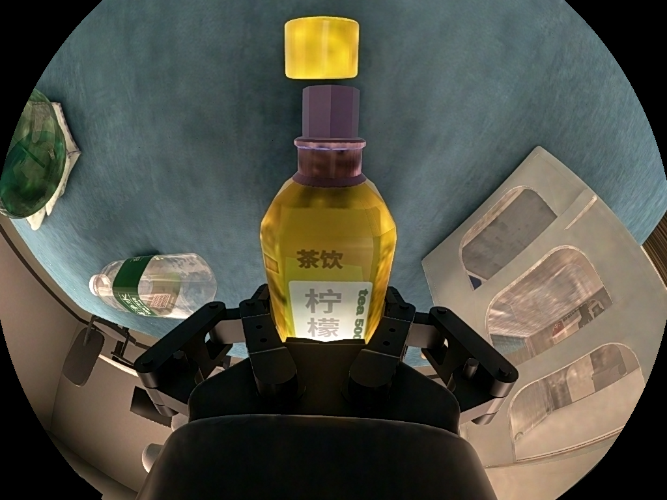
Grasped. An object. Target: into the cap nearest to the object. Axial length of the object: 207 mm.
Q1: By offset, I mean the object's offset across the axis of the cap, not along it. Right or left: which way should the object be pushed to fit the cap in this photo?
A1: It should be pushed to the left.

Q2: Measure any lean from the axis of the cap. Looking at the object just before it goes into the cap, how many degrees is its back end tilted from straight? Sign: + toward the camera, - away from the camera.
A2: +15°

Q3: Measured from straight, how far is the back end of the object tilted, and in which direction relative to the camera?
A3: 15°, toward the camera

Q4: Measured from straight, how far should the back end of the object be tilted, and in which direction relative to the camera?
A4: 15°, away from the camera
